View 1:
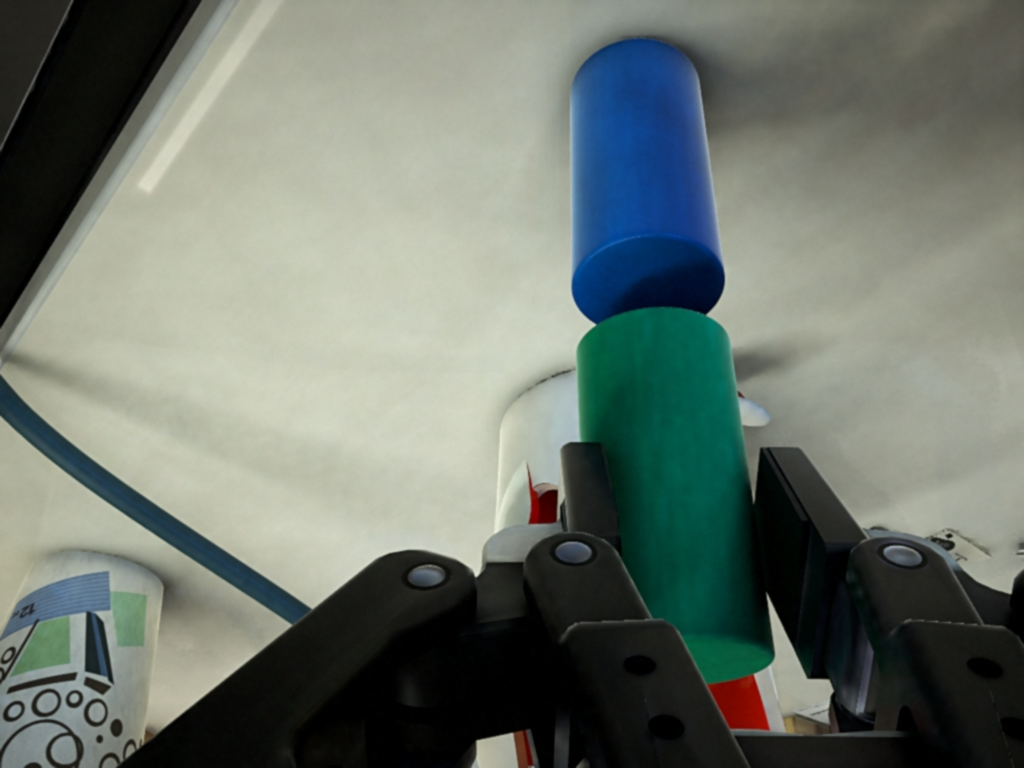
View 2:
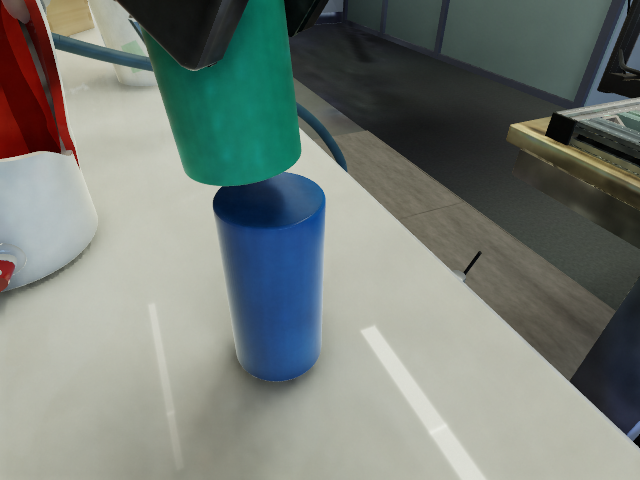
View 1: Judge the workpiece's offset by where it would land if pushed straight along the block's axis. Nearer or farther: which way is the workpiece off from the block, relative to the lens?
Farther
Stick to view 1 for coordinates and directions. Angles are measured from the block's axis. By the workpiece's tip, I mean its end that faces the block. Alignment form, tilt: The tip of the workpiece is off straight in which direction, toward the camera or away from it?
The tip is off straight by 6° toward the camera.
